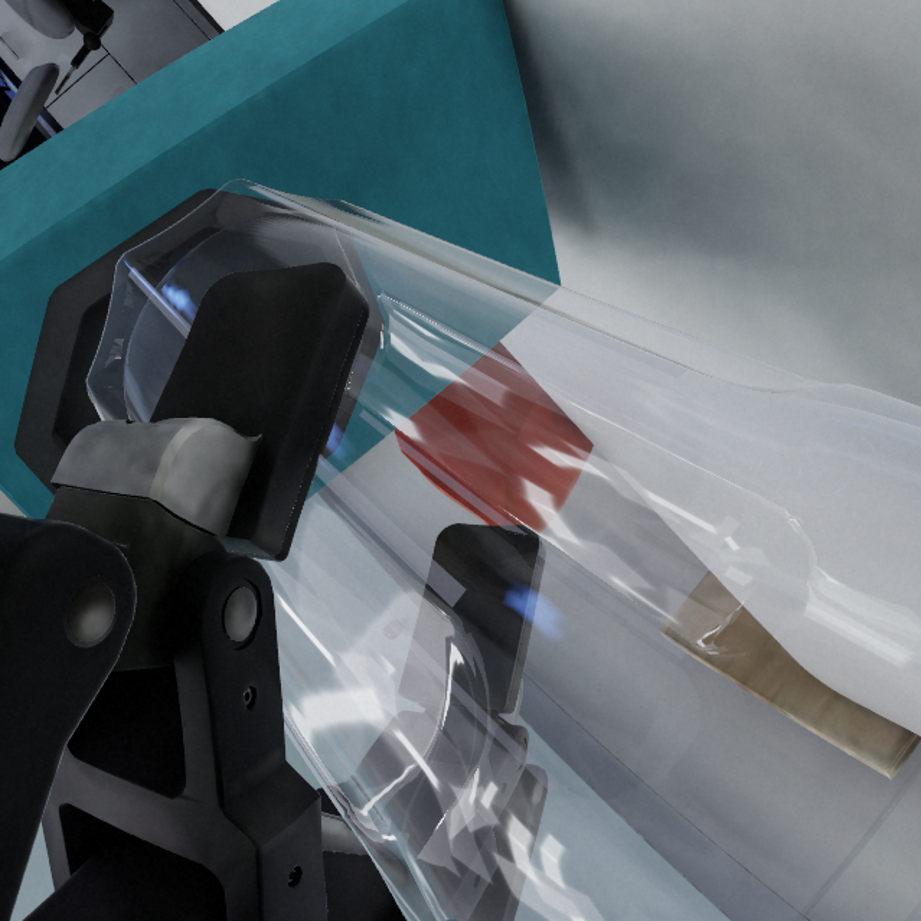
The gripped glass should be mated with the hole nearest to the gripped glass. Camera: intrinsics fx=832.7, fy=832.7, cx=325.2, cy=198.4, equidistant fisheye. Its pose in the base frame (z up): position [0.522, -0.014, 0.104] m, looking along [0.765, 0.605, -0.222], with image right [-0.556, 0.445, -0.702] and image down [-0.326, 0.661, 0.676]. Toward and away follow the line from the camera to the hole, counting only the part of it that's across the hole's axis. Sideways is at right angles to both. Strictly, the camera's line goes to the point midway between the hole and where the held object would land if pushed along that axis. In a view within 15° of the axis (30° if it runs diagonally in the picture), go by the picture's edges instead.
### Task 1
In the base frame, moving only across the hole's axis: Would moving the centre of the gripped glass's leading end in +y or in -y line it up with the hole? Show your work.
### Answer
Move right ≈ -11.4 mm, along [0.00, -0.01, -1.00]
Move away from the camera ≈ 7.7 mm, along [0.00, 1.00, -0.01]
y: -11.4 × -0.01 + 7.7 × 1.0 = 7.8 mm
Answer: +y
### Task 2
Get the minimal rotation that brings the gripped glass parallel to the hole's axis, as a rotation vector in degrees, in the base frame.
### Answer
[0, 1, -2]
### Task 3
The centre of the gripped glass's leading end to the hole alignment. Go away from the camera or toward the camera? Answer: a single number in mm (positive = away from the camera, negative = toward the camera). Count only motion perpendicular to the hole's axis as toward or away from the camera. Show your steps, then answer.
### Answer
Leading end at (241, 335), hole at (216, 385)
Gap along the axis ≈ 3.1 mm
Pushed straight in, it lands at (234, 329)
Its miss has a component of 27.1 px toward the camera
Scale that way ≈ 3.52 px/mm
Offset = 27.1 / 3.52 = 7.7 mm
Answer: 7.7
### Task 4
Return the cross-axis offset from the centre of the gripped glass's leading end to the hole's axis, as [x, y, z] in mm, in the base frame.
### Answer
[0.0, 7.8, 11.3]
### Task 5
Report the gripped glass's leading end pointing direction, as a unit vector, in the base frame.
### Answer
[1.00, 0.03, 0.02]
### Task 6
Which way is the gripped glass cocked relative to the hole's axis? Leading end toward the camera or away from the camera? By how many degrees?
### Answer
Away, 2 degrees
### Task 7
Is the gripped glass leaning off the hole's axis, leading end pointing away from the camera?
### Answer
Yes
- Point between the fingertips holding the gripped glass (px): (426, 387)
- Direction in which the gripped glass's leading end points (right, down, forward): [-0.55, -0.29, 0.78]
